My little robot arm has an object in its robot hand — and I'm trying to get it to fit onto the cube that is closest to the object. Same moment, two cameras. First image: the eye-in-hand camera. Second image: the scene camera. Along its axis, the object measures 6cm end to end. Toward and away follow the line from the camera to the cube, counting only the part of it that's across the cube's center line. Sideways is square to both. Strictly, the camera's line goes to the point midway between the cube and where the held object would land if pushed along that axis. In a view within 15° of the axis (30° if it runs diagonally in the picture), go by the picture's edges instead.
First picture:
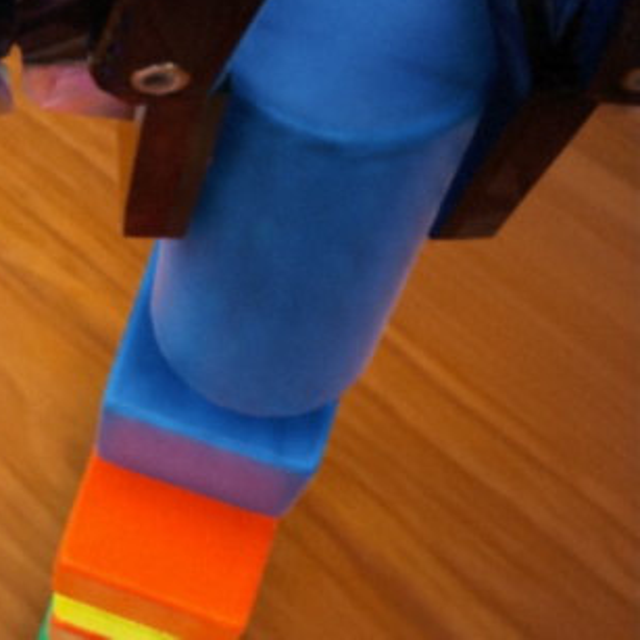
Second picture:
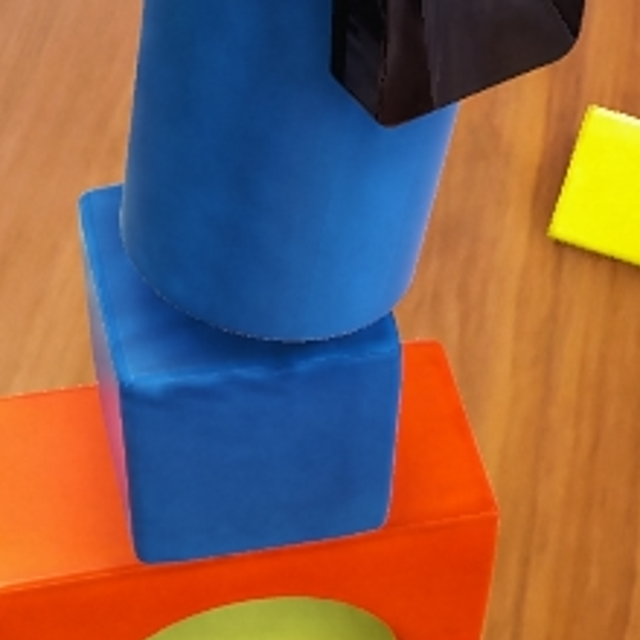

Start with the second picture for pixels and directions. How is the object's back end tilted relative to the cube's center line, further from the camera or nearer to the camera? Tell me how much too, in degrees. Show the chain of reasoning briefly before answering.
If it were straight, the object would be seen about 47° from end-on
It's seen about 51° from end-on
Its back end leans 51 - 47 = 4° further from the camera, so its leading end points nearer to the camera
Answer: 4° further
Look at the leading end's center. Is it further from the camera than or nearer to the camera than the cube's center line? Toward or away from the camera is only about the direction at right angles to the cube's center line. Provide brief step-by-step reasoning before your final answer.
The second picture: leading end at (268, 244), cube at (236, 262)
The first picture: leading end at (263, 314), cube at (239, 339)
Let g be the gap along the axis, d the offset away from the second picture's camera, and s the offset to the right in the second picture
s ≈ 3.3 mm
In the second picture it looks 1.8 mm out along the axis: 0.72 g + 0.69 d - 0.01 s = 1.8
In the first picture it looks 1.6 mm across the axis (right is positive): -0.99 d + 0.1 s = 1.6
Solving: g = 3.8 mm, d = -1.3 mm
Answer: nearer
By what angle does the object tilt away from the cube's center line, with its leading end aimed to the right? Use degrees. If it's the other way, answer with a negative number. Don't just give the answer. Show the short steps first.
Leading end at (268, 244)
20 mm back along its center line: (298, 76)
If it were straight, that would be at (267, 83)
The difference has a component of 30.9 px to the right
At about 10.76 px/mm, that's 30.9 / 10.76 = 2.9 mm
Its back end leans asin(2.9 / 20) = 8° that way, so its leading end points to the left
Answer: -8
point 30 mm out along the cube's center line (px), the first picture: (272, 258)
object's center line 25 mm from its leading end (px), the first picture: (294, 214)
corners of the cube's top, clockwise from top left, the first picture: (164, 210), (375, 276), (319, 478), (98, 404)
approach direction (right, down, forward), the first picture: [0.04, 0.38, 0.92]
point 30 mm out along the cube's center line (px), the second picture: (229, 15)
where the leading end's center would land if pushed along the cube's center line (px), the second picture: (268, 271)
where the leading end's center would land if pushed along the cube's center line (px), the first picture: (259, 323)
